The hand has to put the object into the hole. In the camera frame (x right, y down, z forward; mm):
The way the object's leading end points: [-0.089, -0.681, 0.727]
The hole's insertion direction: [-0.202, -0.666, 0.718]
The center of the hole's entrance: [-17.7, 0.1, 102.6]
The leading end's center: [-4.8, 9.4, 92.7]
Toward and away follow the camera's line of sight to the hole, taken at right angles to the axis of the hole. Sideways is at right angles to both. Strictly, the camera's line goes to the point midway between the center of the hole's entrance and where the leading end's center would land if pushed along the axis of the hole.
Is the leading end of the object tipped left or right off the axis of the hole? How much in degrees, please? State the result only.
right, 7°
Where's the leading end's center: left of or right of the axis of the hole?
right
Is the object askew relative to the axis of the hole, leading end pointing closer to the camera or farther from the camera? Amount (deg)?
0°
